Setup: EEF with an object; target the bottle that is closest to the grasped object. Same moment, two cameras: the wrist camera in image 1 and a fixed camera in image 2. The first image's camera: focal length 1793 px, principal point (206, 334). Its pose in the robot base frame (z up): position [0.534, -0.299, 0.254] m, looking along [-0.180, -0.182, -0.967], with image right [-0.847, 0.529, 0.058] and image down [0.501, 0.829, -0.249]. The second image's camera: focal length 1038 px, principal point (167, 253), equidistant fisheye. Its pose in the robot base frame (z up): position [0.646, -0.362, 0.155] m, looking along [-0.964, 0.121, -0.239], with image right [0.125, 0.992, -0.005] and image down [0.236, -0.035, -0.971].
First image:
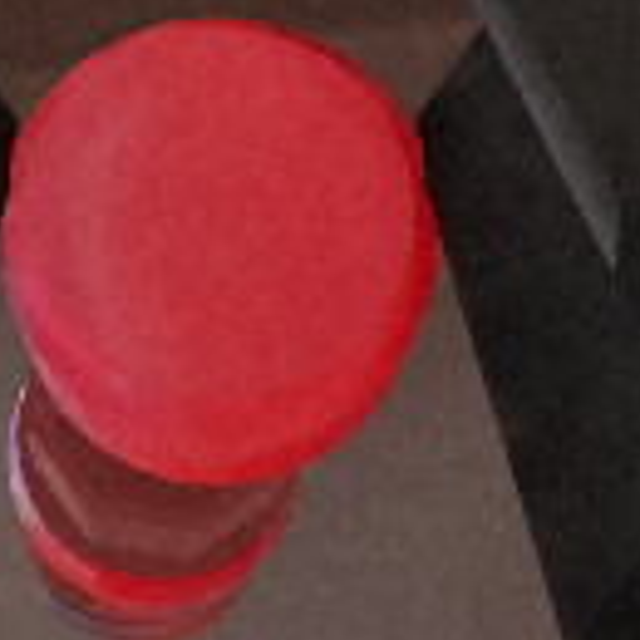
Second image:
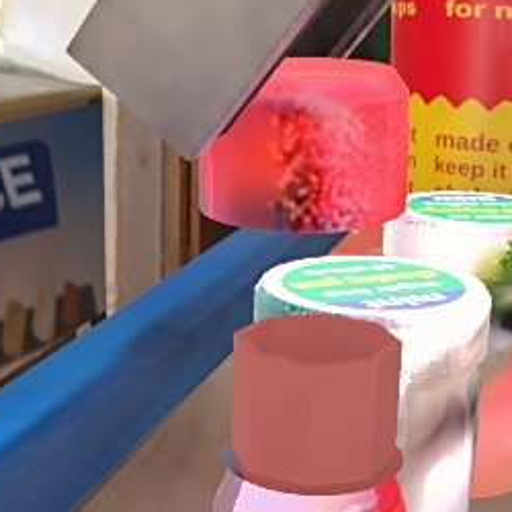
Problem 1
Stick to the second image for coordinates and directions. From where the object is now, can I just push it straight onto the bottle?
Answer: Not yet. Tilt the object's tail end 4 deg away from the viewer, pivoting on its bottom. Move the object 2.6 mm to the right and 4.0 mm toward the viewer. Then push it straight on.
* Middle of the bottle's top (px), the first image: (167, 392)
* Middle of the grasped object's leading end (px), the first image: (218, 292)
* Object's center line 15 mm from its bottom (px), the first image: (218, 229)
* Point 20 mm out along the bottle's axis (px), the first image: (177, 332)
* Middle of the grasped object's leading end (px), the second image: (303, 206)
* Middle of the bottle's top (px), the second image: (317, 338)
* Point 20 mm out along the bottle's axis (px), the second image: (322, 196)
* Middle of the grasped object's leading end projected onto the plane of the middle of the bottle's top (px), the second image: (299, 328)
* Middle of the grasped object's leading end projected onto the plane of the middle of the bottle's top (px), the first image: (204, 350)
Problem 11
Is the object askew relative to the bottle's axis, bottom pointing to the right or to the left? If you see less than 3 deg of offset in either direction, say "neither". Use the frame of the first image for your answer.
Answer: Right
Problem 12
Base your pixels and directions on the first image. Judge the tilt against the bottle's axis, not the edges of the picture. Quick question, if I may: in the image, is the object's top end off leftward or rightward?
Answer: It is off 4° leftward.
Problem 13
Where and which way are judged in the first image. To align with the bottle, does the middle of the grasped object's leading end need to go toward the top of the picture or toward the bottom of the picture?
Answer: Down
